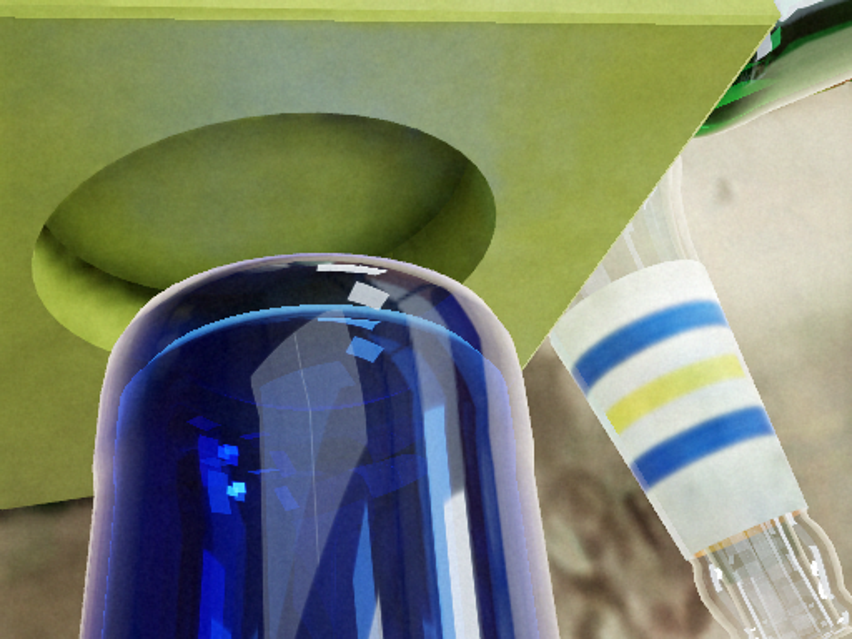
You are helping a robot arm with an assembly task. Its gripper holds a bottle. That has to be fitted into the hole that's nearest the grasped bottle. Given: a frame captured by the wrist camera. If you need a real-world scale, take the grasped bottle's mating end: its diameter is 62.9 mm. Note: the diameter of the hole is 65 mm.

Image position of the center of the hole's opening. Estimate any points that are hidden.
(278, 267)
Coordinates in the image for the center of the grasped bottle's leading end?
(317, 343)
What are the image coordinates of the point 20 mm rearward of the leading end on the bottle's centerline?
(320, 463)
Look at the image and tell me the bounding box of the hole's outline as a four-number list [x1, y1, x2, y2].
[32, 112, 495, 368]
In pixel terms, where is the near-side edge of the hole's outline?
(246, 117)
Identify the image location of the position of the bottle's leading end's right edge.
(491, 332)
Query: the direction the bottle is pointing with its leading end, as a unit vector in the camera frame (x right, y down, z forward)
[-0.09, -0.87, 0.48]
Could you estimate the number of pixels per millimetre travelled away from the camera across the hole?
3.6
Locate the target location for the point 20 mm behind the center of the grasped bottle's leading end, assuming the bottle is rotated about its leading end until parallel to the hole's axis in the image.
(340, 461)
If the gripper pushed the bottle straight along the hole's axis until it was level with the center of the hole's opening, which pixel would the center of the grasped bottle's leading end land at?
(311, 313)
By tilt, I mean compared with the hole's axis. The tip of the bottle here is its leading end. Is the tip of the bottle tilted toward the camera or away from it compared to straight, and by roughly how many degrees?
Away from the camera, 1.9°
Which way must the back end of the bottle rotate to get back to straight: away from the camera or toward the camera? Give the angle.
Away from the camera, 1.9°
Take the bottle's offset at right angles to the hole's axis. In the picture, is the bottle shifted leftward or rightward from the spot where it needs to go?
It's shifted rightward.
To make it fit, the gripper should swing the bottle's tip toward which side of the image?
Left
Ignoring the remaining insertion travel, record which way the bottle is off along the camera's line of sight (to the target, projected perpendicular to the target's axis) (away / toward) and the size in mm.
Away, 15.8 mm
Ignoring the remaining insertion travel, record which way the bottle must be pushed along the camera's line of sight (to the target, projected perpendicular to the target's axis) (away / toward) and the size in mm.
Toward, 15.8 mm
